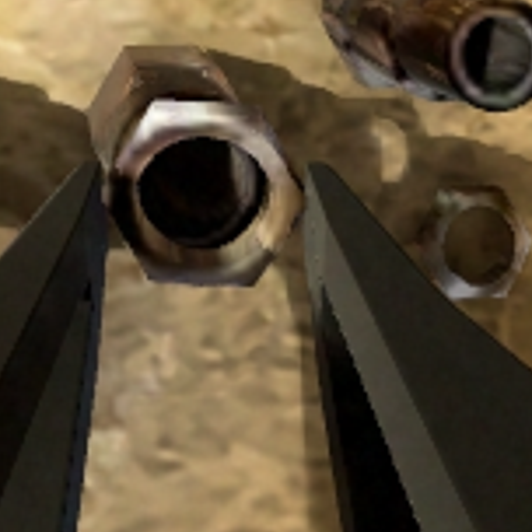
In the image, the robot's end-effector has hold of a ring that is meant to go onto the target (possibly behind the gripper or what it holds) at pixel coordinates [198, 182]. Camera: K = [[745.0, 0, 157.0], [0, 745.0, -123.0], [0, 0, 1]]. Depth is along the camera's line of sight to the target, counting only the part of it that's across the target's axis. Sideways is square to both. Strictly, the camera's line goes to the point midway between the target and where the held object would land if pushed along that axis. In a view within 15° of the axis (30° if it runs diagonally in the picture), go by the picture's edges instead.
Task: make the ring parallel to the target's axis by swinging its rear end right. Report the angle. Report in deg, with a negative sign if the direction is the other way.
+14
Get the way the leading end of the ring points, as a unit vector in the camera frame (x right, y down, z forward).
[0.06, -0.12, 0.99]
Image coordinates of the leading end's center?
(203, 187)
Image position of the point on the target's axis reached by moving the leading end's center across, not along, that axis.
(206, 198)
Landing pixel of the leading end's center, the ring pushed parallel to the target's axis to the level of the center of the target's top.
(195, 171)
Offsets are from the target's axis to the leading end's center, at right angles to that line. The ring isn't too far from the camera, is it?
No, it isn't.
